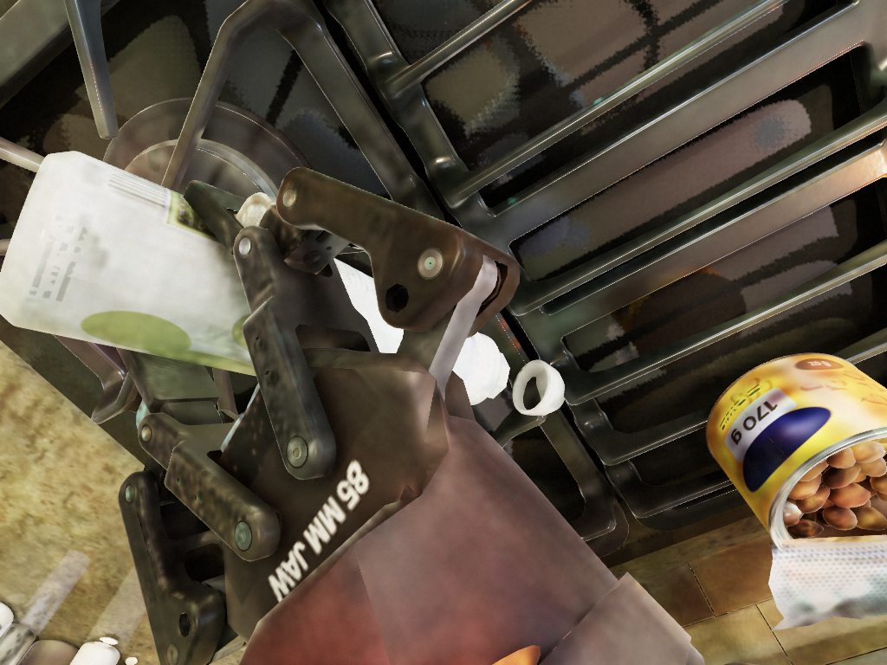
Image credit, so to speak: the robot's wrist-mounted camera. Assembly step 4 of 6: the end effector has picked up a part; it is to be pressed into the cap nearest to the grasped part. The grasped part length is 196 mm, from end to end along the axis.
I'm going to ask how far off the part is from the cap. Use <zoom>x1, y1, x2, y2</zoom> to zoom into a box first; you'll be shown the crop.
<zoom>330, 230, 610, 510</zoom>
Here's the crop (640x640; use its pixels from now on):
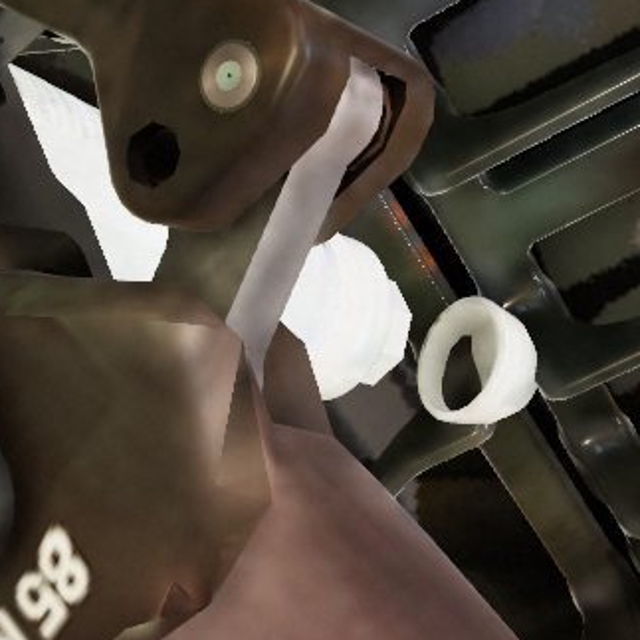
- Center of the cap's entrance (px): (458, 356)
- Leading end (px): (368, 330)
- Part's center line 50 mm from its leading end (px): (206, 281)
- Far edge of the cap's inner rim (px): (425, 345)
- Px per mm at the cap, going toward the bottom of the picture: 4.1
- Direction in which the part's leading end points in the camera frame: [0.73, 0.26, 0.63]
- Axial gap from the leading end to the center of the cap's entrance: 27.2 mm
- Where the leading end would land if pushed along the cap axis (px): (455, 362)
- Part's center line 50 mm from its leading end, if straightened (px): (184, 263)
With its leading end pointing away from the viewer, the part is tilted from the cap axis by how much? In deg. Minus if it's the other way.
+12
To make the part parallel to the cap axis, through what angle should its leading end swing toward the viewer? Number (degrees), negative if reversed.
+12
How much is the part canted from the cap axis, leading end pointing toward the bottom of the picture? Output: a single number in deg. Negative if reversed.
-2
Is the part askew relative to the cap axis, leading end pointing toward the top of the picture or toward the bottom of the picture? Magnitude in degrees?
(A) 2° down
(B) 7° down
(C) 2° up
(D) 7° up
C
